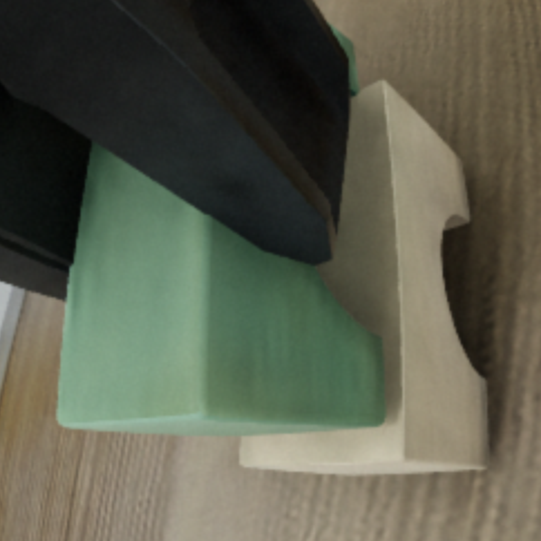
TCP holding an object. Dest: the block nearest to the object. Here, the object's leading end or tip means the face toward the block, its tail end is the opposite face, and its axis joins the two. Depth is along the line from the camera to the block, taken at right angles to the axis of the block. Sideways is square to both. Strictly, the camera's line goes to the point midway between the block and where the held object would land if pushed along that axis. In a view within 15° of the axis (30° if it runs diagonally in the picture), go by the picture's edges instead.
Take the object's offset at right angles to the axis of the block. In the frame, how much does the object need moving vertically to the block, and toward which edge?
2 mm, toward the bottom edge
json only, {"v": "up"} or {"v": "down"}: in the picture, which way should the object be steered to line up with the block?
{"v": "down"}
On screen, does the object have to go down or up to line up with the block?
Down
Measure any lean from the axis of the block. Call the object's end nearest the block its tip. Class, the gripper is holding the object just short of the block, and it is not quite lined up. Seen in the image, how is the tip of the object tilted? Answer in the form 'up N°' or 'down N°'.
up 4.4°
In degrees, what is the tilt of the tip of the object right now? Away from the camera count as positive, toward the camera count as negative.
+2.4°
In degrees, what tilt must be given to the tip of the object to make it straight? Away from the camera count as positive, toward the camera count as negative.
-2.4°
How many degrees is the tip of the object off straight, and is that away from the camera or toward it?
2.4°, away from the camera
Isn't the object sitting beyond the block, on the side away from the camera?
Yes
